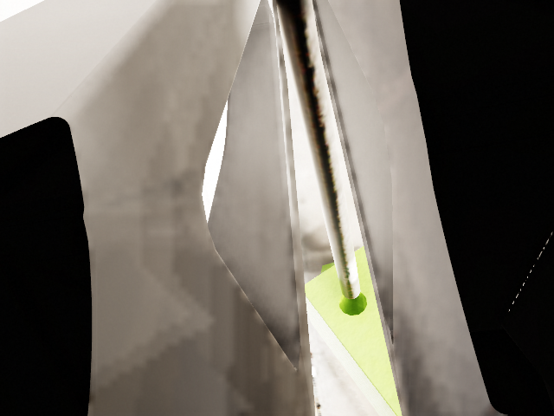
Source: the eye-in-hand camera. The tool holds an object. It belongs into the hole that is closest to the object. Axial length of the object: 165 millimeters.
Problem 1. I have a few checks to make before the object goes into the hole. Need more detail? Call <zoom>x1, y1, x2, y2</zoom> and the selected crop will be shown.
<zoom>310, 240, 410, 340</zoom>
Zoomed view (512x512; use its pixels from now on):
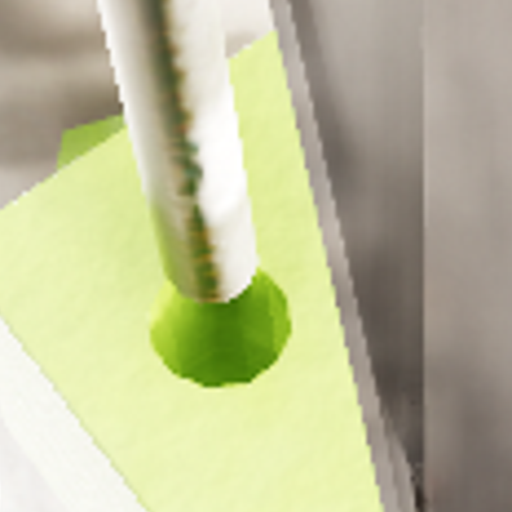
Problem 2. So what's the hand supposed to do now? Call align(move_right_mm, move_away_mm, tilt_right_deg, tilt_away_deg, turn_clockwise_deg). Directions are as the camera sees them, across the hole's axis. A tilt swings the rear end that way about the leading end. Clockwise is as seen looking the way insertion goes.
align(-0.1, -3.4, 1, 6, 0)
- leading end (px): [209, 258]
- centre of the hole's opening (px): [219, 322]
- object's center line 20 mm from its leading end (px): [187, 142]
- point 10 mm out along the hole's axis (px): [208, 256]
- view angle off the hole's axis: 27 degrees
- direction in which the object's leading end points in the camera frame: [0.20, 0.52, 0.83]
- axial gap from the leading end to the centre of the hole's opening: 3.4 mm
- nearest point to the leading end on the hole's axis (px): [215, 300]
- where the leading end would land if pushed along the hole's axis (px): [213, 280]
